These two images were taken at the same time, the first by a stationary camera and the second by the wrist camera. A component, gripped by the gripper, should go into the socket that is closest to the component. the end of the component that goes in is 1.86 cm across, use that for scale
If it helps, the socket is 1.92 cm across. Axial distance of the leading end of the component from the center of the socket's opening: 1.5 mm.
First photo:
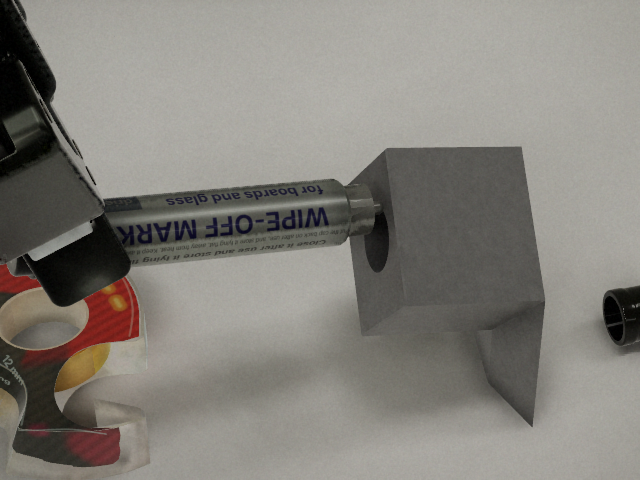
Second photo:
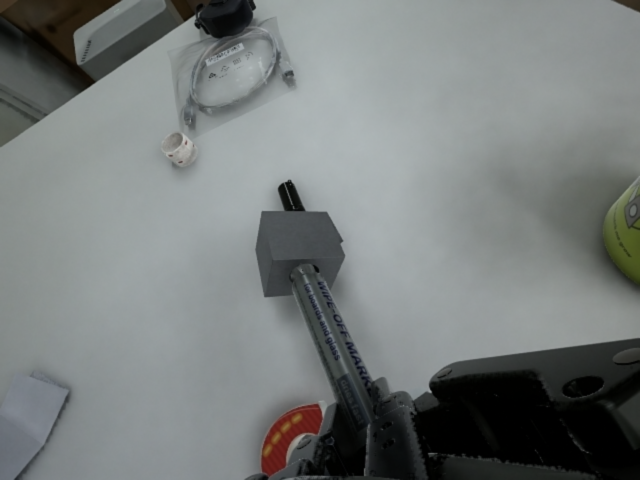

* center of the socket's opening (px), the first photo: (376, 238)
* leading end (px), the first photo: (383, 206)
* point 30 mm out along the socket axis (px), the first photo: (275, 241)
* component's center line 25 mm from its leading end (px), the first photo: (300, 214)
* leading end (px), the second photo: (299, 264)
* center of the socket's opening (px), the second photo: (304, 274)
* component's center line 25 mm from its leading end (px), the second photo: (314, 298)
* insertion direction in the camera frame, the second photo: [-0.26, -0.72, 0.65]
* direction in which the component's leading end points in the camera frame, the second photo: [-0.35, -0.67, 0.65]
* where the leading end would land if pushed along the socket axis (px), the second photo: (298, 262)
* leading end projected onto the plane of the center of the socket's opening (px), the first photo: (388, 206)
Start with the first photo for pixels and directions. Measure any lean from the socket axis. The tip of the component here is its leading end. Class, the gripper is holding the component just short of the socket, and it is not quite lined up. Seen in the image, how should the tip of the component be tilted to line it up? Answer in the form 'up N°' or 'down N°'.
down 4°
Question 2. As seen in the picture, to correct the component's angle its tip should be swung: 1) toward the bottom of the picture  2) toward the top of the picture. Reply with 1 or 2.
1
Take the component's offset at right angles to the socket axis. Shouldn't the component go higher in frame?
No
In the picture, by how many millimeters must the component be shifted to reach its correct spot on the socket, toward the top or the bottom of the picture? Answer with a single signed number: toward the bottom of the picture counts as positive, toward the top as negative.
+9 mm
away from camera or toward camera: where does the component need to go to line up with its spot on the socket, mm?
away from camera, 10 mm
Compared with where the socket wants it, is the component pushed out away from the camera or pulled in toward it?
Pulled in
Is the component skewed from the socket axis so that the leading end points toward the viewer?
no
